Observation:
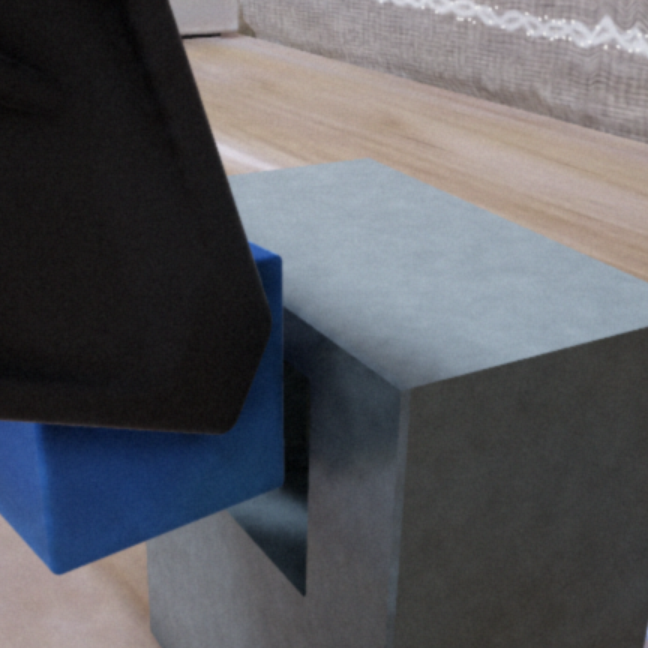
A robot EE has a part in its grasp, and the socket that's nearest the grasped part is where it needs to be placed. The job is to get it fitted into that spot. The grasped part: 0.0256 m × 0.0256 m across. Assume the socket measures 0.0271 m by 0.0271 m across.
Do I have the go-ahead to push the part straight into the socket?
No. Tilt the part's back end 4.0° up in the image and 5.8° away from the camera, pivoting on its leading end. Shift the part 12 mm down in the image and 7 mm away from the camera. Then guide it straight in.
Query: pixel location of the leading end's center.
[216, 334]
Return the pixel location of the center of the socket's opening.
[249, 438]
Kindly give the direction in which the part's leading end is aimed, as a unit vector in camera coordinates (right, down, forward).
[0.78, -0.25, 0.58]
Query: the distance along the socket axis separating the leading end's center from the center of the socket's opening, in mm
4
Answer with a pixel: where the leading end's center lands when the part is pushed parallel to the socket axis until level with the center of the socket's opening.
[250, 327]
